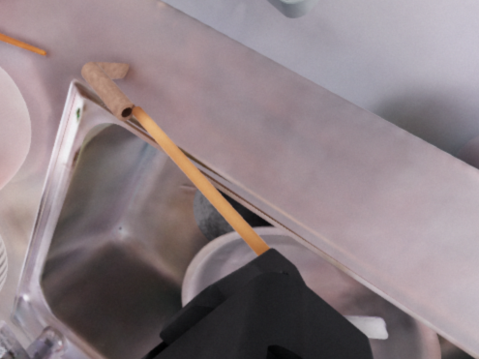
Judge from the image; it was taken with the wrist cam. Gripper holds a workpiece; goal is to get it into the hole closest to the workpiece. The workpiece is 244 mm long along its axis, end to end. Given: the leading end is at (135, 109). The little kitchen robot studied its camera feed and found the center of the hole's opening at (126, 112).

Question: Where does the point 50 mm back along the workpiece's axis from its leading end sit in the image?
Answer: (184, 164)
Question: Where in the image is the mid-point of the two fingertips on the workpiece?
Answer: (278, 265)
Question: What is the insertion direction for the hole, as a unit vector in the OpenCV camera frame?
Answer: [-0.60, -0.70, 0.39]
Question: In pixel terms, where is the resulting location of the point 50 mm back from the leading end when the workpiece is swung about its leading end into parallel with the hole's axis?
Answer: (184, 164)
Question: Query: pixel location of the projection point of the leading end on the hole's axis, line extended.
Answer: (128, 114)
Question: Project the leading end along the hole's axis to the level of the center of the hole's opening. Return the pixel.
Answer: (134, 108)
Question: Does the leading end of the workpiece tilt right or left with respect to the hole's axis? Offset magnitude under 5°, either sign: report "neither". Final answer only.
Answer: neither
